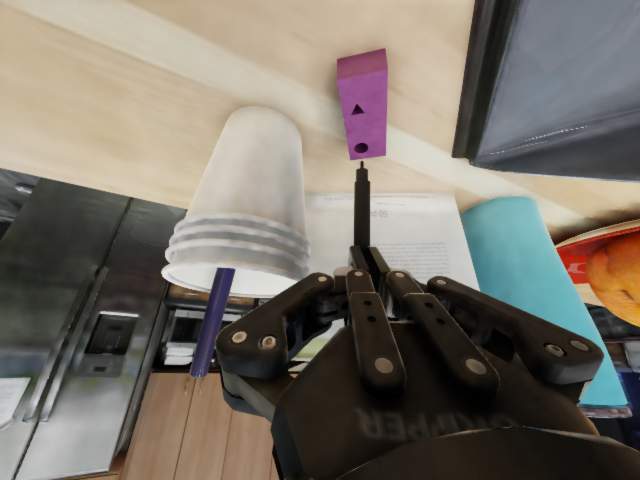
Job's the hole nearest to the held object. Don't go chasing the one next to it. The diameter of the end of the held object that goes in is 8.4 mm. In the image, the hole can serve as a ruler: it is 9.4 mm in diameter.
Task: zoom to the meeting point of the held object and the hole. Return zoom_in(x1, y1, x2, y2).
zoom_in(290, 110, 390, 210)
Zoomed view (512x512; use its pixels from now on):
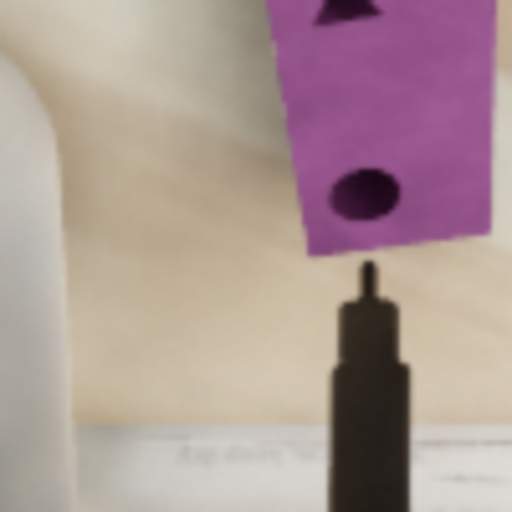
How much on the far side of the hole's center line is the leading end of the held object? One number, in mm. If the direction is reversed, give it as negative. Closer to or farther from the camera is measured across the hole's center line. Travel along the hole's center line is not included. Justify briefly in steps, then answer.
Leading end at x=368, y=261, hole at x=364, y=196
Gap along the axis ≈ 2.9 mm
Pushed straight in, it lands at x=368, y=245
Its miss has a component of 49.7 px to the far side
Scale that way ≈ 5.27 px/mm
Offset = 49.7 / 5.27 = 9.4 mm
So: 9.4
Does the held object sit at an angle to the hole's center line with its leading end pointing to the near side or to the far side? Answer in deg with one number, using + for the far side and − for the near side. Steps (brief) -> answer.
If it were straight, the held object would be seen about 49° from end-on
It's seen about 66° from end-on
Its back end leans 66 - 49 = 17° to the far side, so its leading end points to the near side
So: -17
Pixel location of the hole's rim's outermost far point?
x=366, y=221
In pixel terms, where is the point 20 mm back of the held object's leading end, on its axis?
x=368, y=401
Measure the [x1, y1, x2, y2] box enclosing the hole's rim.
[329, 168, 401, 221]
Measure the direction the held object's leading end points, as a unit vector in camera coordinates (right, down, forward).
[0.03, -0.99, 0.11]
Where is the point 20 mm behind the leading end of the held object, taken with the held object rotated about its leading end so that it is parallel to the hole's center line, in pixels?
x=374, y=380
